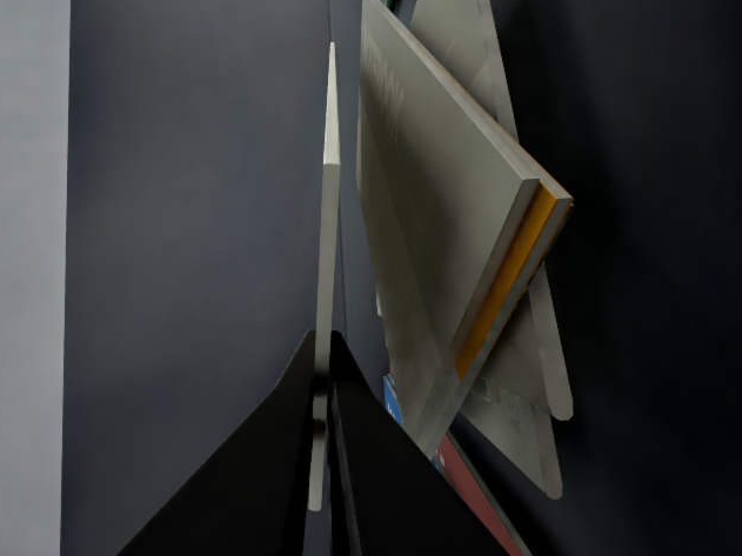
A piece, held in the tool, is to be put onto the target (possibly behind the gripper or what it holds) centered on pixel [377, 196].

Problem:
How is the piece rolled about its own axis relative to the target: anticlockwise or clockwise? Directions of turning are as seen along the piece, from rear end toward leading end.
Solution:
anticlockwise
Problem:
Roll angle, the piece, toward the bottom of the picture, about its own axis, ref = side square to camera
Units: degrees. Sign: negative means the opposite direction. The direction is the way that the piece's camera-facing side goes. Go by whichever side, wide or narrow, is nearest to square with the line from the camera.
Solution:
+32
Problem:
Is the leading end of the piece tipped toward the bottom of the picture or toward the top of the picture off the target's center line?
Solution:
down
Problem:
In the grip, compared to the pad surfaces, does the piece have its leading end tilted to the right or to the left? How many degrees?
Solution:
Hard to tell from this view: probably between 64 degrees right and 95 degrees right. I'd look again from closer, or from another side.
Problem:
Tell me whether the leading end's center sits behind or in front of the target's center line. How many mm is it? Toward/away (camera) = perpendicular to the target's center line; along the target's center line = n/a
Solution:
Can't tell exactly from this view: somewhere between 20.0 mm in front and 3.0 mm in front. I'd look again from closer, or from another side.
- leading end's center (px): (329, 212)
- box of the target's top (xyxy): [355, 31, 477, 449]
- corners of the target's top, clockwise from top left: (359, 31), (477, 273), (405, 449), (355, 180)
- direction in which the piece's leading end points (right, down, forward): [1.00, 0.03, -0.04]
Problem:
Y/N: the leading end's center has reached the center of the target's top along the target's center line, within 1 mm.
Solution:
no
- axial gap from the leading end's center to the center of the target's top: 26.1 mm
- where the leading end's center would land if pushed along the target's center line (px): (381, 209)
